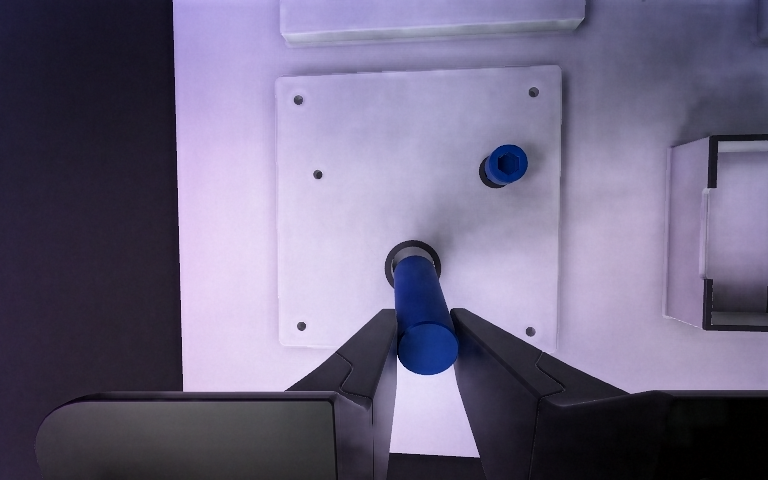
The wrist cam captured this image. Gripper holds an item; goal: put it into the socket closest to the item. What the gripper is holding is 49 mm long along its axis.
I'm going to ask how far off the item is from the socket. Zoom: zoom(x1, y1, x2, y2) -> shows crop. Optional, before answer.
zoom(330, 230, 470, 370)
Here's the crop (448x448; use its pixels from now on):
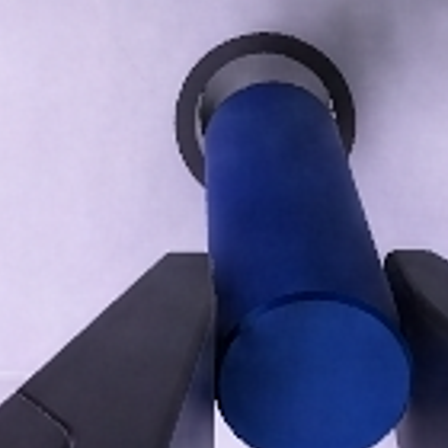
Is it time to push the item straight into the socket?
No. Swing the item's rear end 4.4° left and 14.8° up in the image, pivoting on its leading end. Move the item 0.8 mm left and 2.0 mm up in the image. Then guide it straight in.
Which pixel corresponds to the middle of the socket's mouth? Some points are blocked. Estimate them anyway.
(264, 122)
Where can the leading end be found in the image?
(271, 143)
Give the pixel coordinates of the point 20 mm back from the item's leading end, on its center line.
(284, 218)
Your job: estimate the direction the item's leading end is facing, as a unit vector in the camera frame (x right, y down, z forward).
[0.01, -0.30, 0.95]
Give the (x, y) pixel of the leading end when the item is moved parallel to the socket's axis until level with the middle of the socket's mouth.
(271, 139)
